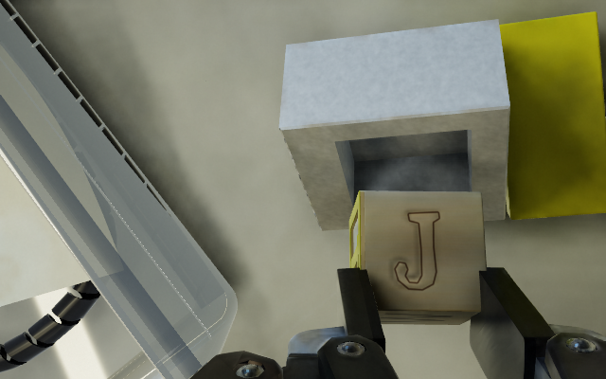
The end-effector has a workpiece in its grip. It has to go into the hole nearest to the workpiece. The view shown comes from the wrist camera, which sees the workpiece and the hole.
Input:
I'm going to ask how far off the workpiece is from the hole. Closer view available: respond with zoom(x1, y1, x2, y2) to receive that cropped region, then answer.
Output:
zoom(200, 29, 550, 379)
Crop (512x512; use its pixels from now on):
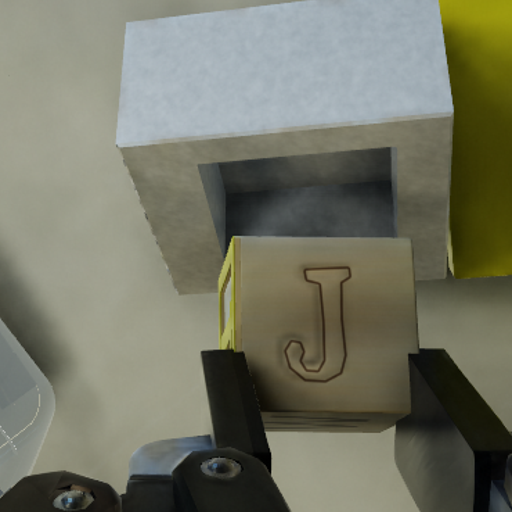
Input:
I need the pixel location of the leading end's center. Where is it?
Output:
[308, 260]
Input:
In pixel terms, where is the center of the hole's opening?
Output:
[302, 209]
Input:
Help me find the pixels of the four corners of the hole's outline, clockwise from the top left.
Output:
[194, 164], [396, 146], [399, 250], [224, 262]
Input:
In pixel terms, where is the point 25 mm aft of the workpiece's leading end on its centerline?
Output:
[313, 399]
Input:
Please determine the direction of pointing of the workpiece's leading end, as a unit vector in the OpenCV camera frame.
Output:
[0.01, -0.95, 0.30]
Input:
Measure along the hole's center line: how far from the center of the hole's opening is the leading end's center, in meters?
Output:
0.013 m
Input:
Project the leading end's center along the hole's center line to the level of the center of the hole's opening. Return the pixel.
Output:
[306, 200]
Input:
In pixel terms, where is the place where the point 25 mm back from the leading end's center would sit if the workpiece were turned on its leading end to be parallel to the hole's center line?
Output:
[312, 388]
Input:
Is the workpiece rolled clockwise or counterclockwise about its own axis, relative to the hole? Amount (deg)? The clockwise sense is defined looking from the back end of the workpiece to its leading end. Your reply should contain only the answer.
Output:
clockwise, 13.3°
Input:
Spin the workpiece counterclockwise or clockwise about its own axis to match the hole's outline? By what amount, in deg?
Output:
counterclockwise, 13.3°
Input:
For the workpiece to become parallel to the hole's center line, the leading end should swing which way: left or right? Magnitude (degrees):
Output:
right, 0.1°
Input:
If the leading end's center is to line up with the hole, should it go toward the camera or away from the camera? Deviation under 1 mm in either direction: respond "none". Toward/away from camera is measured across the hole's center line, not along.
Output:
away
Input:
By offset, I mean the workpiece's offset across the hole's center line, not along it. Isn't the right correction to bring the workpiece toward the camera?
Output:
No
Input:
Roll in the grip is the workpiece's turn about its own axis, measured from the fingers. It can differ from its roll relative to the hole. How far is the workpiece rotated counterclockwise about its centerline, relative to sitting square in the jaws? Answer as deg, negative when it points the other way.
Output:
0.9
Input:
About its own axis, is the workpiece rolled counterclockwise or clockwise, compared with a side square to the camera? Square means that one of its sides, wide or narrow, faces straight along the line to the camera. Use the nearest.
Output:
clockwise
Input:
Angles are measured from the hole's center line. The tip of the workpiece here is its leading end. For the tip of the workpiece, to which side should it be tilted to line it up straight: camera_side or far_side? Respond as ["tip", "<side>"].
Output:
["tip", "far_side"]
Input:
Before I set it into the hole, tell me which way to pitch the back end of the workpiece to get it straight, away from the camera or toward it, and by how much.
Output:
Toward the camera by 15.1°
